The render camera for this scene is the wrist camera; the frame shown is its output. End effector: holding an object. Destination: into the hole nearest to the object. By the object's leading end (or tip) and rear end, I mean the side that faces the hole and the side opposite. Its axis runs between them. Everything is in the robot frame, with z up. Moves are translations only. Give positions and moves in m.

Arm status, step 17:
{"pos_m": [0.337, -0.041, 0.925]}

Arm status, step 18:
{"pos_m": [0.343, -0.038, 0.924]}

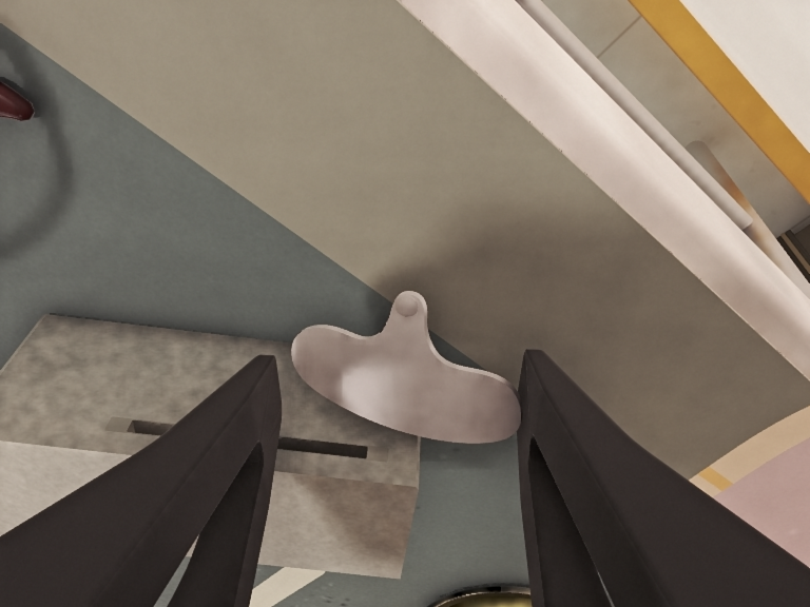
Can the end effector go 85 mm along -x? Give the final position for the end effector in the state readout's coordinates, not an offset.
[0.258, -0.038, 0.924]
